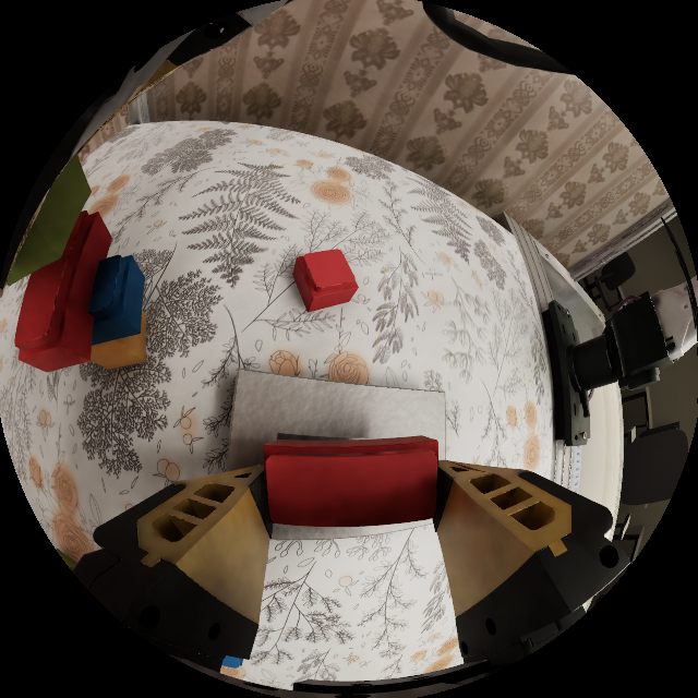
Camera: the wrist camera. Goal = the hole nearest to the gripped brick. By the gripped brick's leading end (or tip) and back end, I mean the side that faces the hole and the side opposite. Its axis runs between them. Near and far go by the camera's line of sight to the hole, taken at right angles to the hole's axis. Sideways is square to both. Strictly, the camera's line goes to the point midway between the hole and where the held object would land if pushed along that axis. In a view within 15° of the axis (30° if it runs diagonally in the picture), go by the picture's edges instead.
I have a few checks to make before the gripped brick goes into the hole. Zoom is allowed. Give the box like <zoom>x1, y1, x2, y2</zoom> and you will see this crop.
<zoom>190, 340, 430, 580</zoom>
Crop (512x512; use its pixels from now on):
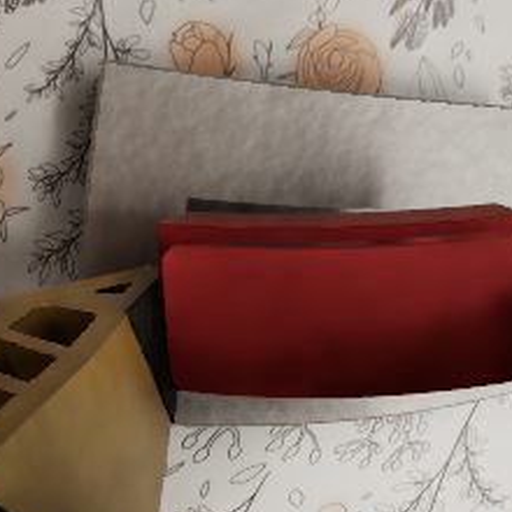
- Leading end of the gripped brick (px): (345, 288)
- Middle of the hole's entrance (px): (326, 277)
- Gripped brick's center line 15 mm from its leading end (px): (345, 309)
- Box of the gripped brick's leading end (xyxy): [187, 202, 499, 353]
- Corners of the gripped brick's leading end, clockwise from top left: (187, 211), (498, 202), (499, 344), (194, 353)
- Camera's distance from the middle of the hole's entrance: 12.5 cm
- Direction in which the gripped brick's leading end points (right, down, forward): [0.00, 0.25, 0.97]
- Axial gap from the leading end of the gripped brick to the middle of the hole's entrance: 16.1 mm
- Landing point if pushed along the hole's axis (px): (322, 276)
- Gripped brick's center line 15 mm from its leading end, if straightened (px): (373, 301)
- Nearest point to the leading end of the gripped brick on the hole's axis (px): (349, 288)

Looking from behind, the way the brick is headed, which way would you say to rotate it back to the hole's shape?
Clockwise.

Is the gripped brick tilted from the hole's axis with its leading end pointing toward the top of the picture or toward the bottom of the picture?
Up

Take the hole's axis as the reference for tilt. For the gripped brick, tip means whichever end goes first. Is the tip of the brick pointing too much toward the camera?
No
